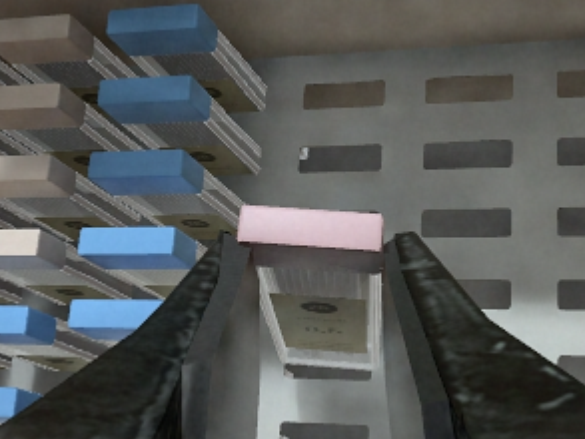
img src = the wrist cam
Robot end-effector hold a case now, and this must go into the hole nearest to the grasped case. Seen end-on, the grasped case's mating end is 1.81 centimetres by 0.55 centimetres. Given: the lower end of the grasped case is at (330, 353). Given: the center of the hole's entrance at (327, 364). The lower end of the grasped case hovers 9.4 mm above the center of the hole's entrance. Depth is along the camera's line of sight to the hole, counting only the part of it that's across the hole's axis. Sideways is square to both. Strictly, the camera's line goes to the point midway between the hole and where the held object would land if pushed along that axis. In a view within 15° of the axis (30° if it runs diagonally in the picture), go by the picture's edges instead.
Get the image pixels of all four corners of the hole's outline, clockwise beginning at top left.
(285, 348), (373, 350), (371, 381), (283, 378)
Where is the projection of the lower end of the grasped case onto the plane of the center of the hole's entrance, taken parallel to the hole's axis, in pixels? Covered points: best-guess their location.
(342, 361)
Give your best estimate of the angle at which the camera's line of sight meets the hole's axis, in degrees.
18°
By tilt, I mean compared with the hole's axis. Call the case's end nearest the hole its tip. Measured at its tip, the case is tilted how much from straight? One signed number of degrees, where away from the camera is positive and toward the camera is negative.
+10°
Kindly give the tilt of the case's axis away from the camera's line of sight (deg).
12°
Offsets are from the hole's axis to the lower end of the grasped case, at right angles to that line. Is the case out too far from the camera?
No
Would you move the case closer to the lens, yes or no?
No
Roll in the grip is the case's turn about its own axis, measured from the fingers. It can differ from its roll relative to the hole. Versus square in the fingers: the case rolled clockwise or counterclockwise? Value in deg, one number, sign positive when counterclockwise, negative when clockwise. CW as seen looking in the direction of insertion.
-6
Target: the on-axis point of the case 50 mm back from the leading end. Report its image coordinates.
(318, 279)
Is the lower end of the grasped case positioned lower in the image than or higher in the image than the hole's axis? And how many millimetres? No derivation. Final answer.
Higher, 2.0 mm
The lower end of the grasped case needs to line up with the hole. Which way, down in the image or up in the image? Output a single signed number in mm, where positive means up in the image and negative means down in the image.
-2.0
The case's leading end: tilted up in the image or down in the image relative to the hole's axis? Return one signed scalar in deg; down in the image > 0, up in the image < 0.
9
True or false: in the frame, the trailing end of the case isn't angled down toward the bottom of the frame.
True
